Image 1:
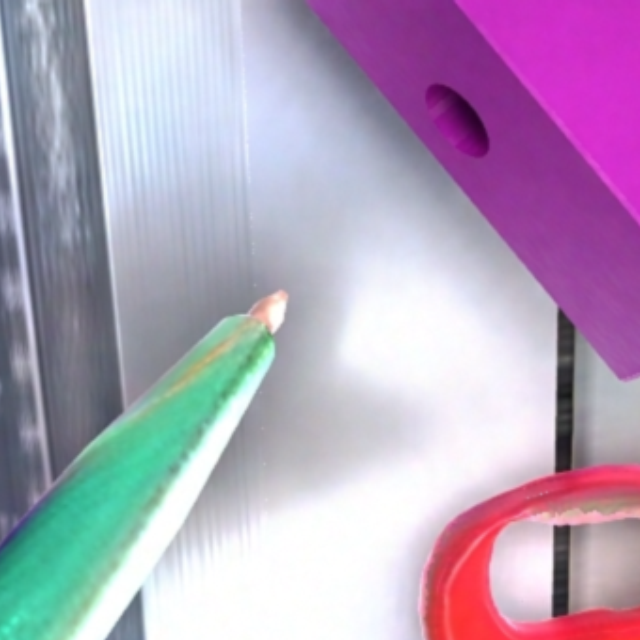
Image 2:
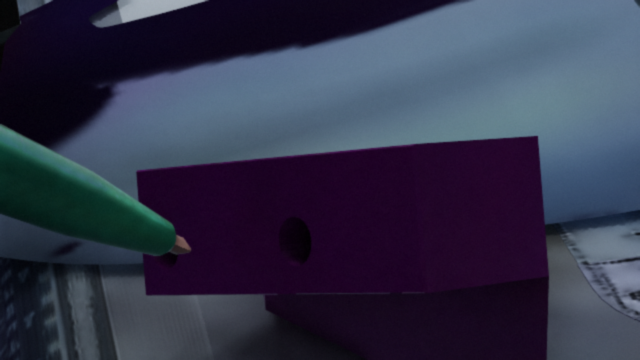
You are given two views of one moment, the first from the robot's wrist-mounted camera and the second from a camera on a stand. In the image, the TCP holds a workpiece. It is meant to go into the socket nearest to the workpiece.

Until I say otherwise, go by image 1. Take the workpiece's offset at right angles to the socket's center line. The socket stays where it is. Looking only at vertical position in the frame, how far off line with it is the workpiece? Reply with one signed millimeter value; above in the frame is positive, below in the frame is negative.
-3 mm
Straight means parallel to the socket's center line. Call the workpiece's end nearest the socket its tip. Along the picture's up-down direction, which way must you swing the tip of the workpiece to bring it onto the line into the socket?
Downward
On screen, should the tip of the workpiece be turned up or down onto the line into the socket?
down
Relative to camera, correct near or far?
Far
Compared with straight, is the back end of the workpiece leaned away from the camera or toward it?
Toward the camera
